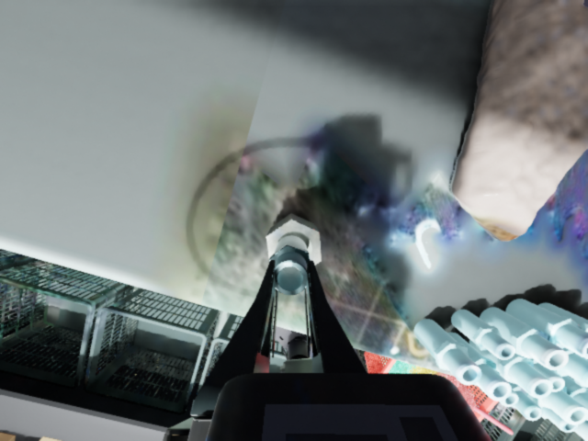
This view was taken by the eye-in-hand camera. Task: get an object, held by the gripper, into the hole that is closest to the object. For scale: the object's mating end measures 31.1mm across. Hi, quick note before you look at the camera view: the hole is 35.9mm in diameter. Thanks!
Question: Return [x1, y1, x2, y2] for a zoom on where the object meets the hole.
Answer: [240, 210, 340, 310]
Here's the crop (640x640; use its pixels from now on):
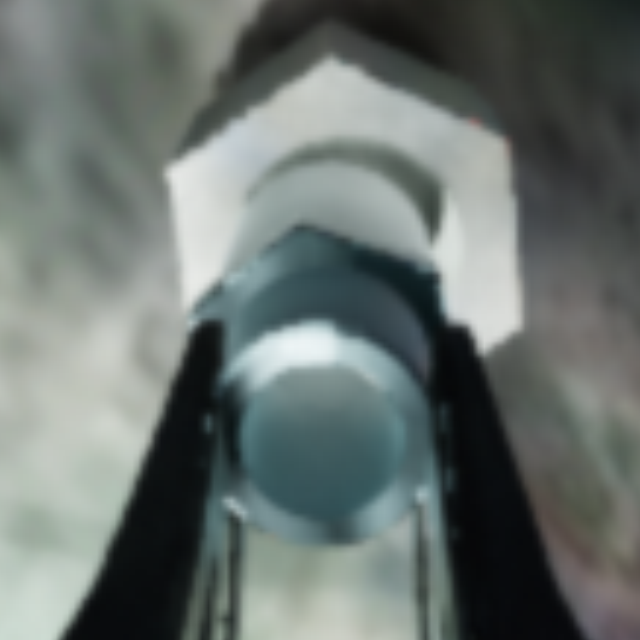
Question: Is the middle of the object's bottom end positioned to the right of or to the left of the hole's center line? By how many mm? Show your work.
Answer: Leading end at [330, 259], hole at [347, 249]
Gap along the axis ≈ 0.6 mm
Pushed straight in, it lands at [330, 258]
Its miss has a component of 17.8 px to the left
Scale that way ≈ 6.38 px/mm
Offset = 17.8 / 6.38 = 2.8 mm
=> 2.8 mm left
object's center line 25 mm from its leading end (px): [327, 317]
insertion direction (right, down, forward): [-0.02, -0.16, 0.99]
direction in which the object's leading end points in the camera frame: [0.00, -0.15, 0.99]
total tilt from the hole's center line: 1 deg
